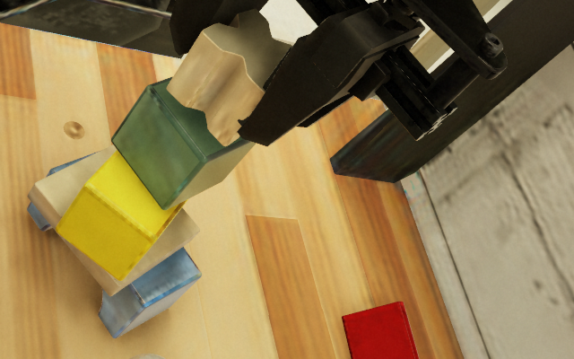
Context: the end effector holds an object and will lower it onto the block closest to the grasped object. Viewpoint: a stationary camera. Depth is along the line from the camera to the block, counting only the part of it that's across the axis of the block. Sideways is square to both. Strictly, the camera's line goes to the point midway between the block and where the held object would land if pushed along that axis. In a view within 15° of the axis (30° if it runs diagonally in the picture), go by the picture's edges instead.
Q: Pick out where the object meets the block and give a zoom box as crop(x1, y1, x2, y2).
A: crop(110, 10, 340, 240)
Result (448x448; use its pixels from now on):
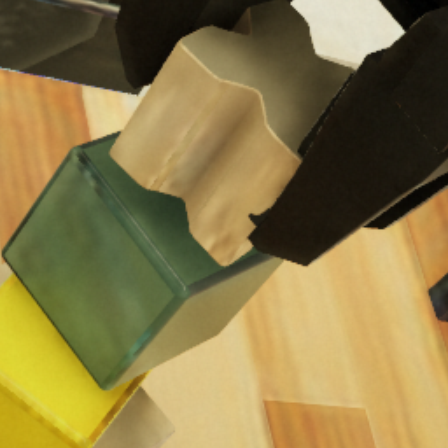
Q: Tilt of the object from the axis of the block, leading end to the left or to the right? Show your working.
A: Leading end at (212, 180)
20 mm back along its center line: (273, 94)
If it were straight, that would be at (277, 97)
The difference has a component of 5.2 px to the left
At about 7.03 px/mm, that's 5.2 / 7.03 = 0.7 mm
Its top leans asin(0.7 / 20) = 2° that way, so its leading end points to the right
Final answer: Right
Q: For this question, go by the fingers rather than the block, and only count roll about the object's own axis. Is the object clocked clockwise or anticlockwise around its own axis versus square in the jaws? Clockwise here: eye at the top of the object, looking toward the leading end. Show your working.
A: Across its leading end, its midline runs from (155, 123) to (269, 237)
Square in the fingers, that would run from (163, 119) to (262, 241)
So it's rolled about 9° anticlockwise
Final answer: Anticlockwise
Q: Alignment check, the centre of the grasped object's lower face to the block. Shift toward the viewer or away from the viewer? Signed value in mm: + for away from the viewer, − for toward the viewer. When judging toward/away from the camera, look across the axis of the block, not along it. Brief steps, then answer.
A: Leading end at (212, 180), block at (191, 193)
Gap along the axis ≈ 8.1 mm
Pushed straight on, it lands at (188, 210)
Its miss has a component of 15.5 px toward the viewer
Scale that way ≈ 4.31 px/mm
Offset = 15.5 / 4.31 = 3.6 mm
Final answer: +3.6
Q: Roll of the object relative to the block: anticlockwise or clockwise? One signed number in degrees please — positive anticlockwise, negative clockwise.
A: +8
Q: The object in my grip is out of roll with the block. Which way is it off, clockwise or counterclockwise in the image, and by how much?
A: Counterclockwise, by 8°.
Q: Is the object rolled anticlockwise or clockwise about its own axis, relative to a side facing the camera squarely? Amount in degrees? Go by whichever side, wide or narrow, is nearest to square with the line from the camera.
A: 14° clockwise
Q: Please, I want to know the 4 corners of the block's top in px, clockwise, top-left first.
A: (69, 144), (196, 100), (305, 240), (185, 296)
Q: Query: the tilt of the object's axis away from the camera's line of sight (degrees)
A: 49
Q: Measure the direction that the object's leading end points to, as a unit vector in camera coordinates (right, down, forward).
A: [-0.49, 0.55, 0.68]
